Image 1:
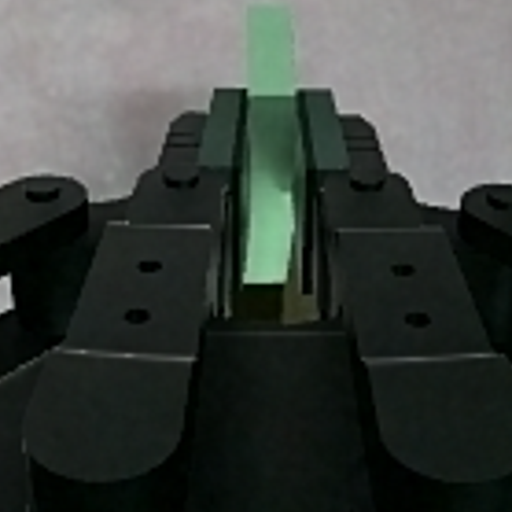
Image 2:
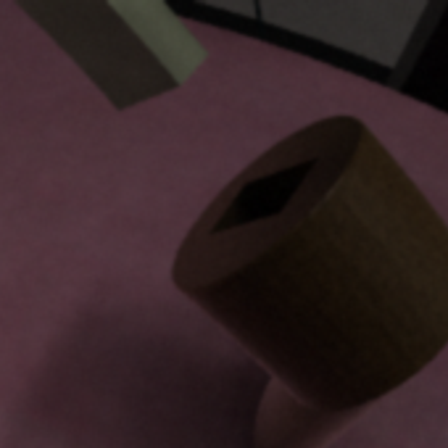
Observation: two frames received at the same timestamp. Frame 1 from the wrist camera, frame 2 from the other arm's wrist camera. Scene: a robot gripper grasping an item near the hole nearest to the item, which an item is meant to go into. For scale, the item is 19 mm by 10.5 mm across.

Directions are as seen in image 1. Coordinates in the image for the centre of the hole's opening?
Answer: [256, 297]
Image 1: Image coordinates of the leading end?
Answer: [263, 246]
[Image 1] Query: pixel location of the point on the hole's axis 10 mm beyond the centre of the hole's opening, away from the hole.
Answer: [256, 278]
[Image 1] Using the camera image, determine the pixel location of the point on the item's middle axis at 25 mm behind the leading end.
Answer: [264, 196]
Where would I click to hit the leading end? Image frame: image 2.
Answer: [162, 82]
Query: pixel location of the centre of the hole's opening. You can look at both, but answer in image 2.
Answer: [261, 196]
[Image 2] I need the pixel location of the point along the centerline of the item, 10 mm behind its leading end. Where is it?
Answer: [125, 44]
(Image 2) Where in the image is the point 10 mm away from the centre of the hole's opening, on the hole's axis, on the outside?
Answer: [225, 161]
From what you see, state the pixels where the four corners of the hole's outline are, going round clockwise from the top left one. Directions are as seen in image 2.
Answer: [245, 183], [319, 156], [280, 212], [207, 235]
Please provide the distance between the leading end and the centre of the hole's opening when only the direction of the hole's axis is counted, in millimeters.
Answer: 29.2
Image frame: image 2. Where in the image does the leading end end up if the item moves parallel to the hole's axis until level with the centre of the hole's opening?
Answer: [273, 188]
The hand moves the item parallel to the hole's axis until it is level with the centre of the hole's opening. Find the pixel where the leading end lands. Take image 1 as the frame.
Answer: [262, 306]
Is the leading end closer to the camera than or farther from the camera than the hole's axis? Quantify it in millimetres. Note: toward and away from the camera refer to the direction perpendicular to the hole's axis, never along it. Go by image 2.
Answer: 1.2 mm closer
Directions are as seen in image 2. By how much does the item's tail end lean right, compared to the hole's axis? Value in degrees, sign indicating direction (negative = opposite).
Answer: 5
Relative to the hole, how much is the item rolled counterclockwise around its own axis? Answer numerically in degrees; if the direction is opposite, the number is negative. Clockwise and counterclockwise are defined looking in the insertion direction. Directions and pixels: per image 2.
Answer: 1
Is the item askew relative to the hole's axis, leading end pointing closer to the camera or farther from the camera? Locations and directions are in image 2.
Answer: farther
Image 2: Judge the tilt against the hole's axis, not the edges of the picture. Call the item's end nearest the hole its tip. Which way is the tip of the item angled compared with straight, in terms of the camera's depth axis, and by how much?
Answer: Away from the camera, 7°
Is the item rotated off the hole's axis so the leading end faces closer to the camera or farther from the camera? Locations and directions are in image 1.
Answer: farther
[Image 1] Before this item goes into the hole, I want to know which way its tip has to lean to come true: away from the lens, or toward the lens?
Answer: Toward the lens
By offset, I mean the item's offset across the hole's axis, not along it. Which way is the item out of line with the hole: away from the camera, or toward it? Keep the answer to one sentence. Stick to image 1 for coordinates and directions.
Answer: It is out of line toward the camera.
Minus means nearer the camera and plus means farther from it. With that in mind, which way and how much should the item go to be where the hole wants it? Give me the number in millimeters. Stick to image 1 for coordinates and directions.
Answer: +2.6 mm
